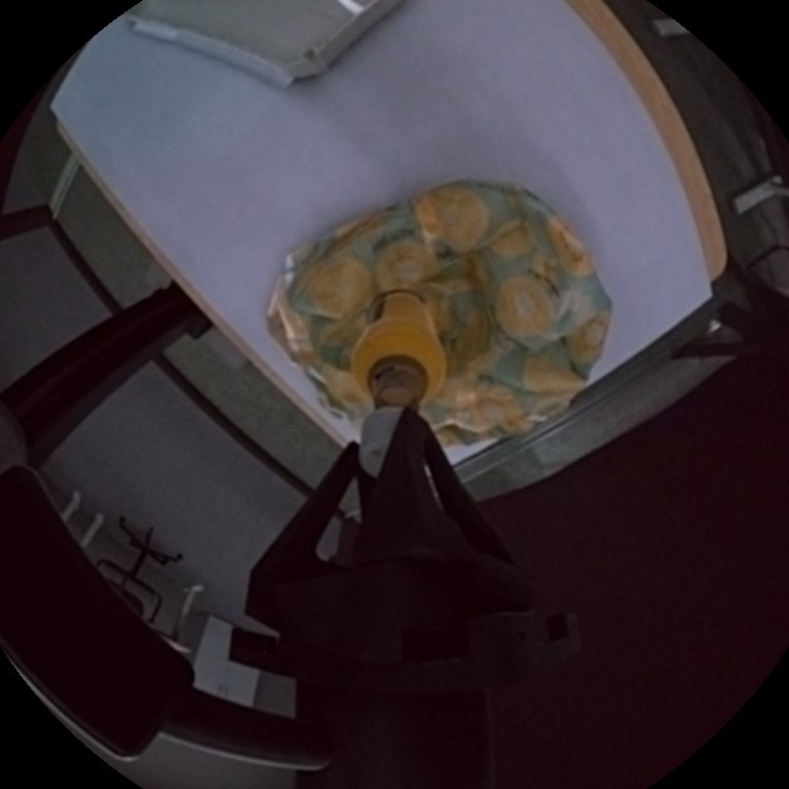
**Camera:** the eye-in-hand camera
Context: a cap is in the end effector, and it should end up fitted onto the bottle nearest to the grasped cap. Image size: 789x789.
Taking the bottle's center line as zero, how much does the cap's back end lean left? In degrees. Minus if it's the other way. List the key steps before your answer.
Leading end at x=394, y=430
10 mm back along its center line: x=394, y=446
If it were straight, that would be at x=393, y=444
The difference has a component of 0.3 px right
At about 2.24 px/mm, that's 0.3 / 2.24 = 0.1 mm
Its back end leans asin(0.1 / 10) = 1° that way, so its leading end points left
So: -1
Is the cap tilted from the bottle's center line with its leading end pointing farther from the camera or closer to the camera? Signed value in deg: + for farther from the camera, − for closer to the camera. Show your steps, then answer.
If it were straight, the cap would be seen about 39° from end-on
It's seen about 47° from end-on
Its back end leans 47 - 39 = 8° farther from the camera, so its leading end points closer to the camera
So: -8
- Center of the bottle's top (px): x=396, y=404
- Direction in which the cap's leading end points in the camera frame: [0.03, -0.65, 0.76]
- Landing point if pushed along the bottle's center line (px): x=395, y=405
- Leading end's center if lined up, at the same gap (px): x=395, y=429
